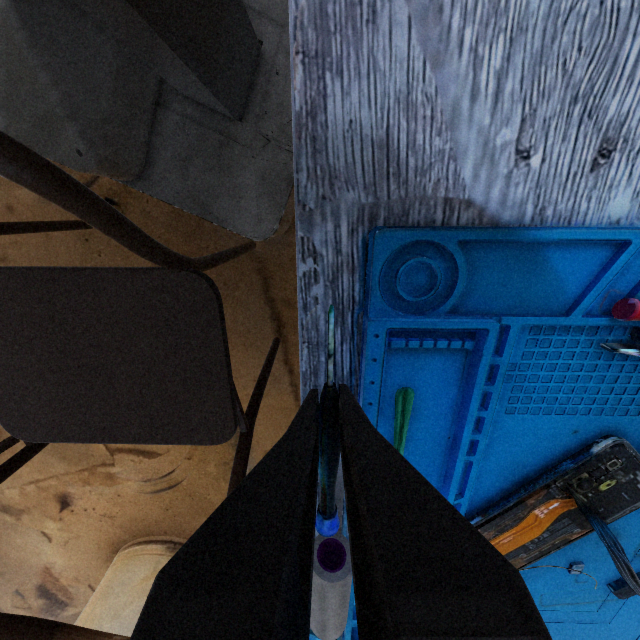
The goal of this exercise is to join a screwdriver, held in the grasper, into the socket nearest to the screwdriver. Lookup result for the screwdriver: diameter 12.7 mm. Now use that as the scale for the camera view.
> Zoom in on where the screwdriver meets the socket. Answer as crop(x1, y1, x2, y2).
crop(260, 430, 400, 570)
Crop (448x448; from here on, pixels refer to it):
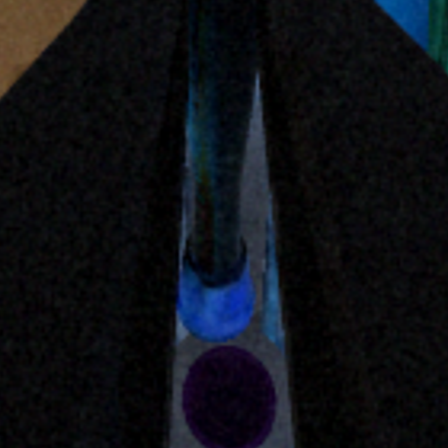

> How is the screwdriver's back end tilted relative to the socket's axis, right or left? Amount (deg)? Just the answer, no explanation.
1° left
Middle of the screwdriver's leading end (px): [214, 302]
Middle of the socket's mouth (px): [229, 398]
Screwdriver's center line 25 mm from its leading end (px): [216, 192]
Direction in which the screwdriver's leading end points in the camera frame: [0.00, 0.93, 0.36]
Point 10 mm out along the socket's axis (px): [231, 360]
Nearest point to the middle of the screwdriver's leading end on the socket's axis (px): [235, 305]
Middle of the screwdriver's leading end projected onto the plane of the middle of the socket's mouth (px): [209, 394]
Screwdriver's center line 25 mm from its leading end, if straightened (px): [220, 192]
